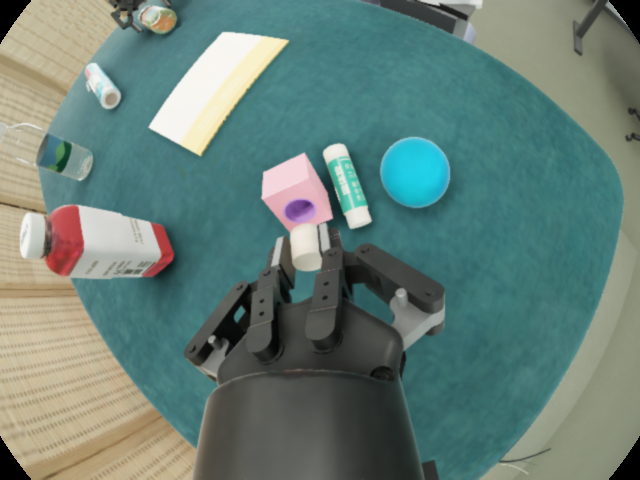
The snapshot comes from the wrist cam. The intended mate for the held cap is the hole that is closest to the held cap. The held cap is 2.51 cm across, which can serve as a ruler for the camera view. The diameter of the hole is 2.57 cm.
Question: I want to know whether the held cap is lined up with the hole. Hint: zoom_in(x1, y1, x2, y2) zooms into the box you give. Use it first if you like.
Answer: zoom_in(260, 150, 390, 280)
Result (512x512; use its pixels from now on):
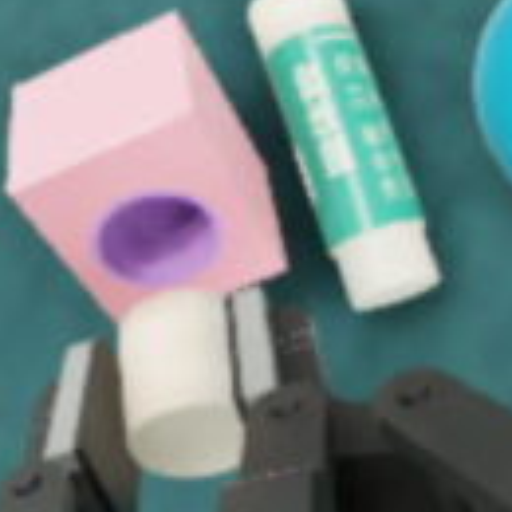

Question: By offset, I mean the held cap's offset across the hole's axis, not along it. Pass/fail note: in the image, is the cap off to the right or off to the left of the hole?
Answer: Off to the right

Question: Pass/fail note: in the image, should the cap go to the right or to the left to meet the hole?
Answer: To the left
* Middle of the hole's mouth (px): [157, 240]
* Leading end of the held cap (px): [183, 331]
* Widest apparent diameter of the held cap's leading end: 129 px
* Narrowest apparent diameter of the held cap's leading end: 82 px
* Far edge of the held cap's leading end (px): [187, 370]
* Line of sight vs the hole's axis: 43°
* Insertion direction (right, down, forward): [-0.13, -0.76, 0.64]
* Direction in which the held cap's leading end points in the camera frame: [-0.13, -0.78, 0.61]
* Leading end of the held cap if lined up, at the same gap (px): [169, 345]
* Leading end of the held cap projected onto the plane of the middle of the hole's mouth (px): [170, 226]
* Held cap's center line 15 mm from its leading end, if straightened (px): [190, 392]
